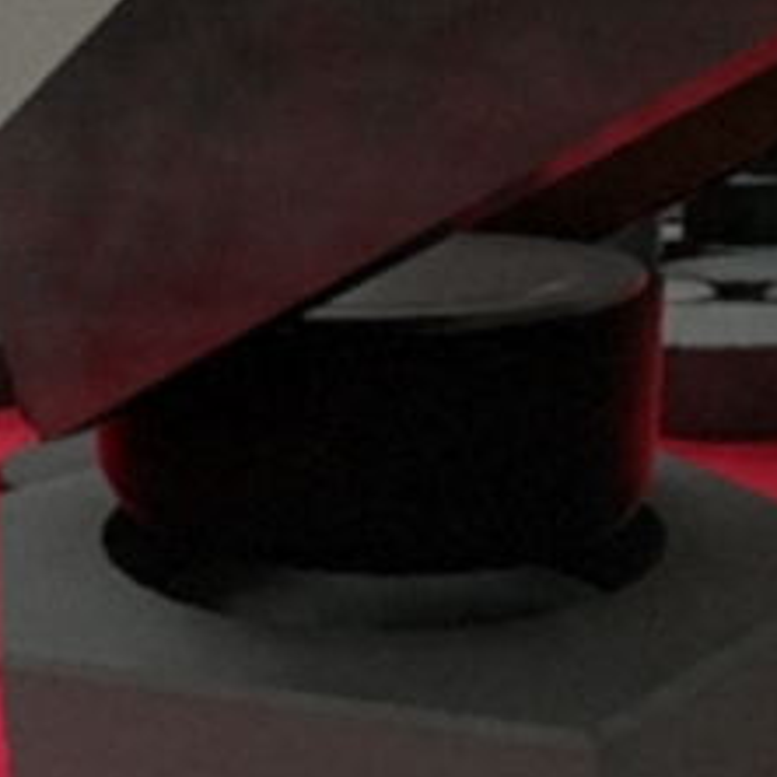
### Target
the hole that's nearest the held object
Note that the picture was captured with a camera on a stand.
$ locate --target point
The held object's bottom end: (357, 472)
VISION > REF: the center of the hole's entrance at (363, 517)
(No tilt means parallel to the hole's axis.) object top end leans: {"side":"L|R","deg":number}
{"side":"R","deg":2.9}
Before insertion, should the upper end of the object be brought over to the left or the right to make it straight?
left
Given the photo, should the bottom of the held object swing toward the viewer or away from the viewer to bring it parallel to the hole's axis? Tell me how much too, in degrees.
2.0° toward
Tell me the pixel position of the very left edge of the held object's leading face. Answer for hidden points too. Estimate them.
(105, 466)
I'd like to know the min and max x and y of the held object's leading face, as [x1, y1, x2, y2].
[101, 402, 647, 581]
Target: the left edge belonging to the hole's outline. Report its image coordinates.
(105, 520)
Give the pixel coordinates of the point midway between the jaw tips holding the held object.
(250, 253)
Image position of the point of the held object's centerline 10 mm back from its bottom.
(356, 326)
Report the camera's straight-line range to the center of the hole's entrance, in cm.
8.0 cm
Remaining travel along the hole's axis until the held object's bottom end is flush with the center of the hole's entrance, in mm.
3 mm
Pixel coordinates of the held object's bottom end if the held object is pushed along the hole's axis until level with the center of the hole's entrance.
(359, 517)
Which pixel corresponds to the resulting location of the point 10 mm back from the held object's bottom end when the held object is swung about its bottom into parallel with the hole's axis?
(348, 325)
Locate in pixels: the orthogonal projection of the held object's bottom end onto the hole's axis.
(360, 472)
